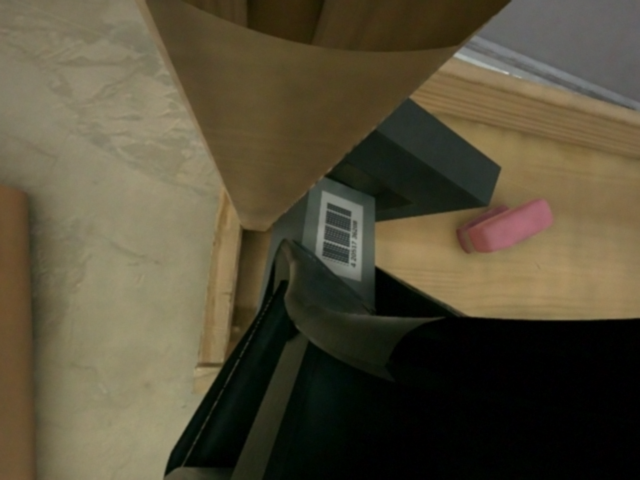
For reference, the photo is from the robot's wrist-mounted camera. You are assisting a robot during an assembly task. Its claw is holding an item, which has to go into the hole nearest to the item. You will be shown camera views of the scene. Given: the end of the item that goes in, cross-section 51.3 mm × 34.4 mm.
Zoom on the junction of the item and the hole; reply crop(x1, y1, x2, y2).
crop(180, 60, 480, 360)
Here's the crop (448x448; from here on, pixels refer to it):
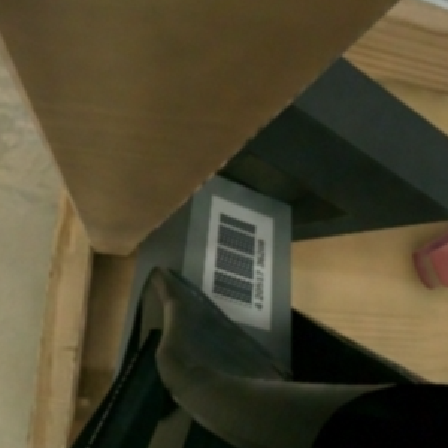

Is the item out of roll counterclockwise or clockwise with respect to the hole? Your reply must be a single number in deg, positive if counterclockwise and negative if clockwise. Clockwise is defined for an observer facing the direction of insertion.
-1.1

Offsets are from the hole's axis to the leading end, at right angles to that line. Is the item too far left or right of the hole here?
left

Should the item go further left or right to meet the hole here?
right

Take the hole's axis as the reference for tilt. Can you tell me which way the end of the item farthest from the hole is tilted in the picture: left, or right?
Right

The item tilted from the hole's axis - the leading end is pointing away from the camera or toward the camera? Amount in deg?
away, 22.0°

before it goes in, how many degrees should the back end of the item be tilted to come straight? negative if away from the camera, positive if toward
-22.0°

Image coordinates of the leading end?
(209, 225)

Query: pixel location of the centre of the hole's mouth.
(261, 200)

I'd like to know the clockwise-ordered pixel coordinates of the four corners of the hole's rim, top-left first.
(193, 189), (251, 153), (350, 214), (268, 231)

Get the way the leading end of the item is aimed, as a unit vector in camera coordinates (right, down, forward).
[0.09, -0.86, 0.50]

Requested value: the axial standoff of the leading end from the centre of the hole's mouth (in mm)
16 mm

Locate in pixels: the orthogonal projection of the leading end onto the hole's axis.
(244, 240)

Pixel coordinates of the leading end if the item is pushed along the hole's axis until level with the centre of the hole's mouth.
(226, 185)
